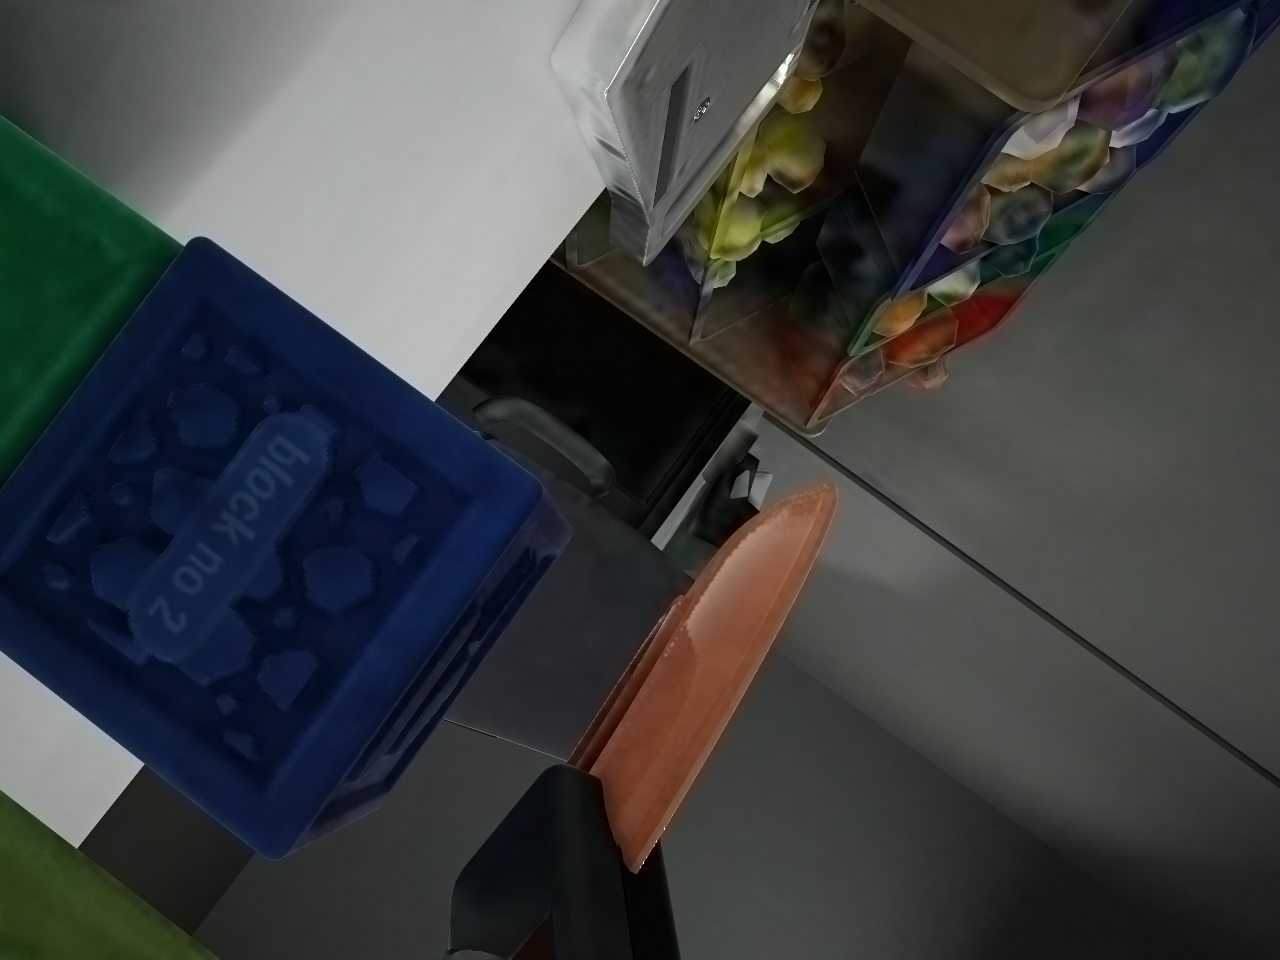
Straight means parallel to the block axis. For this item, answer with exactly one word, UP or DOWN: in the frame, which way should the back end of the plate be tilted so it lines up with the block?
DOWN
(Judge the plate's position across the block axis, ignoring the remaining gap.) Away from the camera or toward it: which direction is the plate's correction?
Away from the camera.
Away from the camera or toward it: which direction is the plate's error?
Toward the camera.
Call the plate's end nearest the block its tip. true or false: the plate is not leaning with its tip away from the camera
true
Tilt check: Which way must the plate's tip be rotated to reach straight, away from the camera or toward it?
The tip must be rotated 2.0° away from the camera.
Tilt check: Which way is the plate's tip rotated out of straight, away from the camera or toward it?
The tip is rotated 2.0° toward the camera.
